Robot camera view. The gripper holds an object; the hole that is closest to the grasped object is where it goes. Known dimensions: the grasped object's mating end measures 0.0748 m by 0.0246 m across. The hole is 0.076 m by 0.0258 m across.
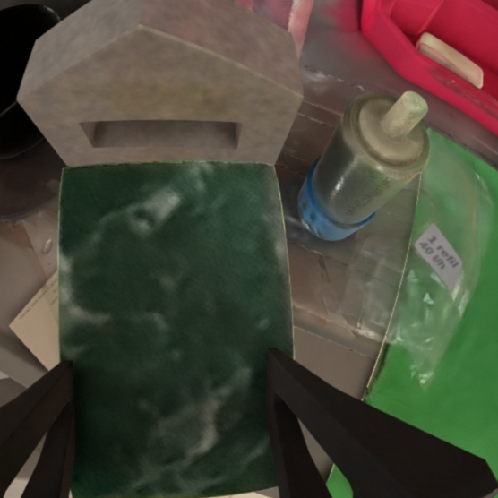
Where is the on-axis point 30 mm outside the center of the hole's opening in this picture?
[156, 190]
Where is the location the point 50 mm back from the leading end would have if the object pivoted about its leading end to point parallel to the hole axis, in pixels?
[159, 311]
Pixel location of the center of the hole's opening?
[161, 134]
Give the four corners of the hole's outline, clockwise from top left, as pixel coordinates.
[78, 122], [242, 122], [237, 149], [92, 147]
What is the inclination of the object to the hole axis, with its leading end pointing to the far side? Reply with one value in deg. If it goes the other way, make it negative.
-1
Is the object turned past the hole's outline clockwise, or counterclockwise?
clockwise
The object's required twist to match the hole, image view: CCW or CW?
CCW
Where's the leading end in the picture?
[168, 173]
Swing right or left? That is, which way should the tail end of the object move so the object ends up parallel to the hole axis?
left
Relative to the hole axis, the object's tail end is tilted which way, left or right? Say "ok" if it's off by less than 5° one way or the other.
right
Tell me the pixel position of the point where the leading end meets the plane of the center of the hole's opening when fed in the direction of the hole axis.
[173, 96]
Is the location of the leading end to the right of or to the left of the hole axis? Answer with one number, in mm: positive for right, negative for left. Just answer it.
4.3
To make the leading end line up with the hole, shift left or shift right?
left
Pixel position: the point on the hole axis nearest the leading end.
[155, 201]
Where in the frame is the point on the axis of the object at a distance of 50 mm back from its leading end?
[174, 311]
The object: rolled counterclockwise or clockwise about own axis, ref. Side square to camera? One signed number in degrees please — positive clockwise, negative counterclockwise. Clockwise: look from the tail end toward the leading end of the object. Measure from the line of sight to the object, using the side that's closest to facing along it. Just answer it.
4
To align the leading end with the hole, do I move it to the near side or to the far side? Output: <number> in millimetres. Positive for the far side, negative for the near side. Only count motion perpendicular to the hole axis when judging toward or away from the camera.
31.0
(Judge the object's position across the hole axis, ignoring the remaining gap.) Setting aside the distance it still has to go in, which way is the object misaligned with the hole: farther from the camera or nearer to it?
Nearer
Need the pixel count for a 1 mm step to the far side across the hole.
1.0
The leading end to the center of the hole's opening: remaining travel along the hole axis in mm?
35.5 mm
